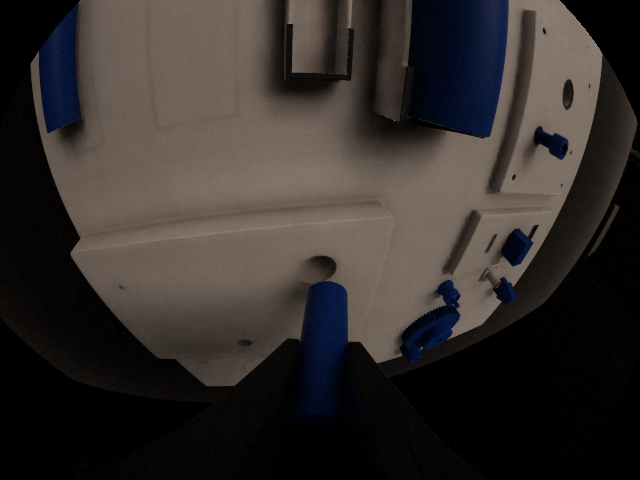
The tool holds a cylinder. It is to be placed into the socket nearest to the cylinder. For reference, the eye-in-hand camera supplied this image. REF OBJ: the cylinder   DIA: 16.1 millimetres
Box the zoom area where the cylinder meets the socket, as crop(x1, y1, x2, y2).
crop(200, 210, 470, 480)
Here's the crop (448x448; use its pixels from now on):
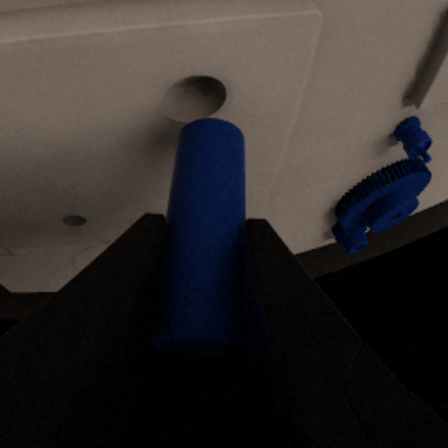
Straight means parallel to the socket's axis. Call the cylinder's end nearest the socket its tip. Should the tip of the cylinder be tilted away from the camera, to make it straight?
No
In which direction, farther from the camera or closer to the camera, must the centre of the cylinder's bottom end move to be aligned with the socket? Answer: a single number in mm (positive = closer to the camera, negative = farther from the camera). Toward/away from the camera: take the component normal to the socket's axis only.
2.2
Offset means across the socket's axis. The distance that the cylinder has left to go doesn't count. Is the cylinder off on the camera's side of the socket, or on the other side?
the other side
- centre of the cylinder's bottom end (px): [211, 140]
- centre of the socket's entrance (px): [194, 100]
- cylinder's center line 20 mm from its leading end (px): [206, 210]
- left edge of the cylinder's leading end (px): [178, 143]
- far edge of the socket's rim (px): [200, 120]
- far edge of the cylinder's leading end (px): [216, 161]
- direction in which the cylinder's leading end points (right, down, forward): [0.07, -0.56, 0.82]
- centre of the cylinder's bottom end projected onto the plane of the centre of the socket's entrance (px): [200, 104]
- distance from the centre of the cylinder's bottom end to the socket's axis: 2.5 mm
